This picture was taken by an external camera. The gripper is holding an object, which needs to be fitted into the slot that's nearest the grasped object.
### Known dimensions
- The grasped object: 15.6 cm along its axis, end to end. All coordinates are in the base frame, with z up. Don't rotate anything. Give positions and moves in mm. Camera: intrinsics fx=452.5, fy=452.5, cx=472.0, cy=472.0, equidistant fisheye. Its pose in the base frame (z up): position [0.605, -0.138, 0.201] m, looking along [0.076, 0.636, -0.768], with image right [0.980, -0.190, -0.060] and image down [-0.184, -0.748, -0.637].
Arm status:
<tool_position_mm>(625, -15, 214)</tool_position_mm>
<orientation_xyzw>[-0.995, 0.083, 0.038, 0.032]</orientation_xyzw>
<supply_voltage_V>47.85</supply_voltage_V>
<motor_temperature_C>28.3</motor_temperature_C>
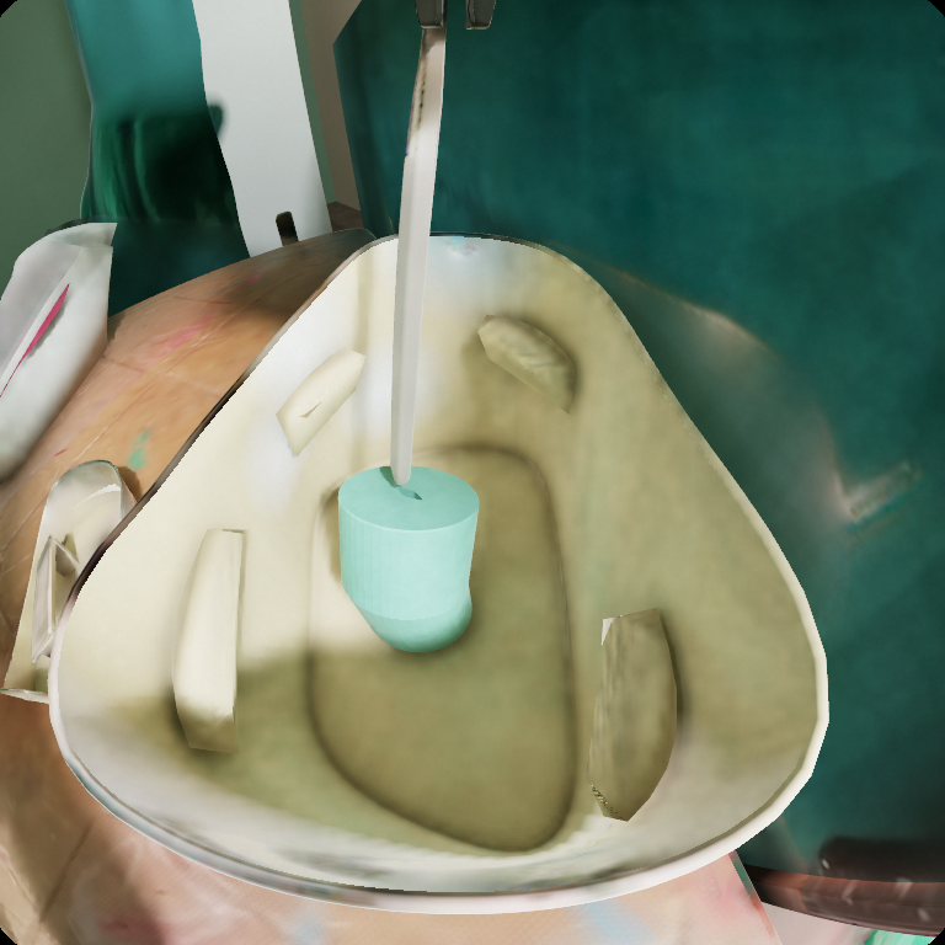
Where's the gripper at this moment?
(625, -15, 214)
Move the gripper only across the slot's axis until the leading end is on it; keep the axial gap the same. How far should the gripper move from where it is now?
(3, 1, -1)
